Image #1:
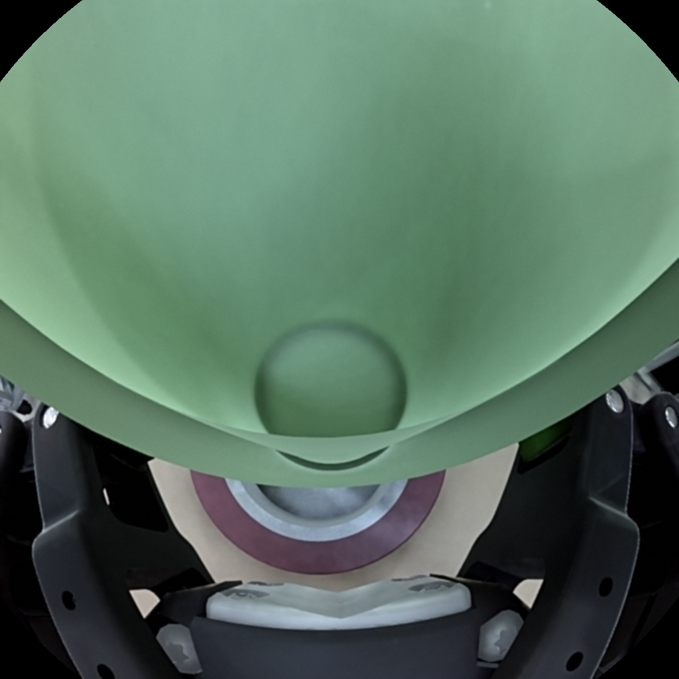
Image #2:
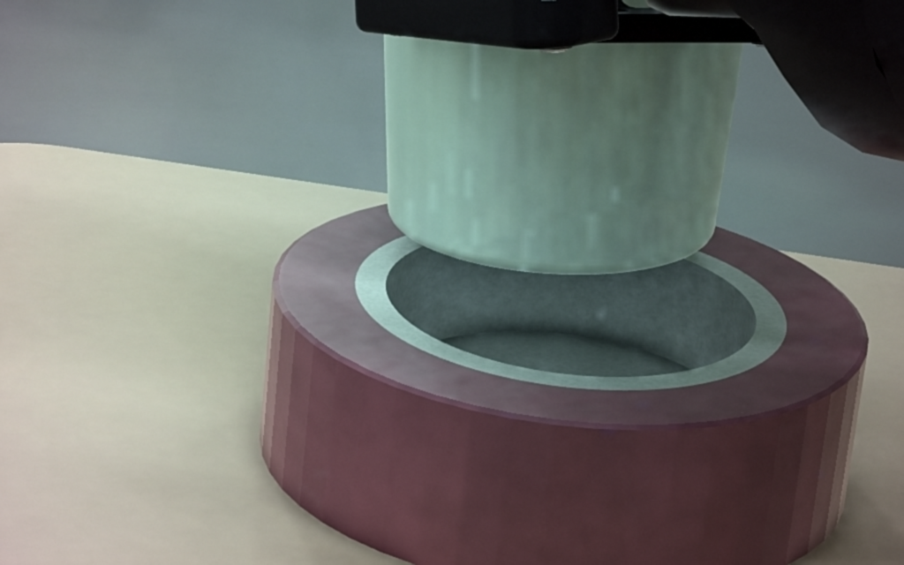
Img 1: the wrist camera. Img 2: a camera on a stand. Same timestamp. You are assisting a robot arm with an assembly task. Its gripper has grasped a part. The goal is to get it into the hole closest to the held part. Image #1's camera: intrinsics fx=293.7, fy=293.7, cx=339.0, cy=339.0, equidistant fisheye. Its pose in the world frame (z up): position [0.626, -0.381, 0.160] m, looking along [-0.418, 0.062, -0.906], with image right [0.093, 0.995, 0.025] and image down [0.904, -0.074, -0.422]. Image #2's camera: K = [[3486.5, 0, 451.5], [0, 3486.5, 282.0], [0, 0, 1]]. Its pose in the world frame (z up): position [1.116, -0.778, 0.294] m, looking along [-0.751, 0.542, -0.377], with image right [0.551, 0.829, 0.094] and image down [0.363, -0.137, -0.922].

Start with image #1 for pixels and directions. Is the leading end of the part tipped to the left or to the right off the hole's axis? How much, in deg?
Right, 1°

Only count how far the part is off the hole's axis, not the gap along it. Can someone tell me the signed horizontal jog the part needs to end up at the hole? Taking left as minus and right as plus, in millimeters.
-6.6 mm

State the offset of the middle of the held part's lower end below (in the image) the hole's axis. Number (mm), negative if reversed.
-21.0

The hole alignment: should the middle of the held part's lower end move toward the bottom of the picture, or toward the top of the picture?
Down

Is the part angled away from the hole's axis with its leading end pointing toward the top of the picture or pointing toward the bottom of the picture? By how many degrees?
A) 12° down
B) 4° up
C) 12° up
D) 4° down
D

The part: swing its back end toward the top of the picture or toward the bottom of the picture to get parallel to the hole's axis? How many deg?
Down, 4°
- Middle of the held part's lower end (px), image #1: [330, 391]
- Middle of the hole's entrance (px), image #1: [314, 443]
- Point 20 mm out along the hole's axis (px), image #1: [311, 438]
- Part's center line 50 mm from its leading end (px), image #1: [328, 329]
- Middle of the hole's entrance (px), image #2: [571, 300]
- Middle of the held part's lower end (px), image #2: [550, 225]
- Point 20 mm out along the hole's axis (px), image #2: [582, 205]
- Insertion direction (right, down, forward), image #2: [-0.09, 0.92, 0.38]
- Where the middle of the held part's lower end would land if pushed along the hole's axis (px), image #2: [547, 257]
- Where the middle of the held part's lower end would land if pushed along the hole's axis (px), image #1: [330, 395]
